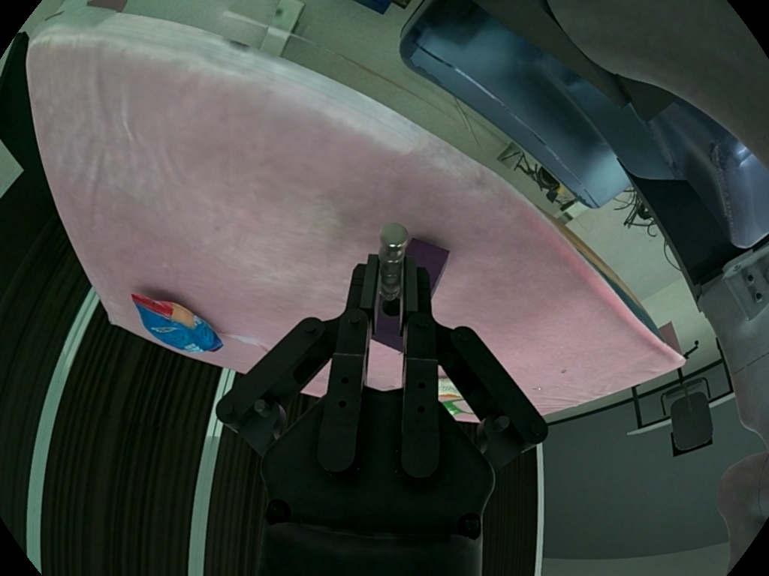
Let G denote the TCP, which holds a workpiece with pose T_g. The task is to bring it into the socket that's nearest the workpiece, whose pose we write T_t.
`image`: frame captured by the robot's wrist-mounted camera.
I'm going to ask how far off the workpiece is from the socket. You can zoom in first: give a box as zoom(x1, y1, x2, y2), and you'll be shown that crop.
zoom(310, 230, 470, 390)
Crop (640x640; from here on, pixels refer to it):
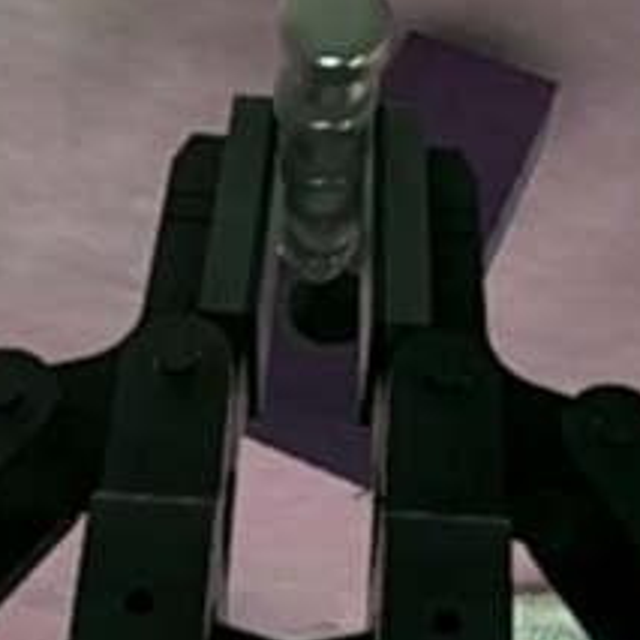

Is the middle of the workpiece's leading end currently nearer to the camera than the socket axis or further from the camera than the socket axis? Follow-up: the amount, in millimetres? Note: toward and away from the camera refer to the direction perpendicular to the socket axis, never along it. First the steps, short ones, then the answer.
Leading end at [317, 259], socket at [330, 305]
Gap along the axis ≈ 38.8 mm
Pushed straight in, it lands at [312, 370]
Its miss has a component of 65.2 px nearer to the camera
Scale that way ≈ 4.53 px/mm
Offset = 65.2 / 4.53 = 14.4 mm
=> 14.4 mm nearer

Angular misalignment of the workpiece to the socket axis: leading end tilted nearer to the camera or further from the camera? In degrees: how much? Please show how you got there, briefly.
If it were straight, the workpiece would be seen about 33° from end-on
It's seen about 17° from end-on
Its tail end leans 33 - 17 = 16° nearer to the camera, so its leading end points further from the camera
=> 16° further

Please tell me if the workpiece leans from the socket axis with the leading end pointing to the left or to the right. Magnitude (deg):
0°

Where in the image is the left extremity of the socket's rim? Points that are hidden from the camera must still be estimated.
[285, 303]

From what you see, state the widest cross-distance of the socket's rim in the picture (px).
90

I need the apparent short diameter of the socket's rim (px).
77

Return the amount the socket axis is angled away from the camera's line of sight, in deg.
31

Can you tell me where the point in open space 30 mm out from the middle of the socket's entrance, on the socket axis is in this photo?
[336, 218]

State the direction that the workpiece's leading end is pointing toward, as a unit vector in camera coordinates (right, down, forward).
[0.01, 0.31, 0.95]

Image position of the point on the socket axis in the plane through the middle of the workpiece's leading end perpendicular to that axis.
[338, 188]

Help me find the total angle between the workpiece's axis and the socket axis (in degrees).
16
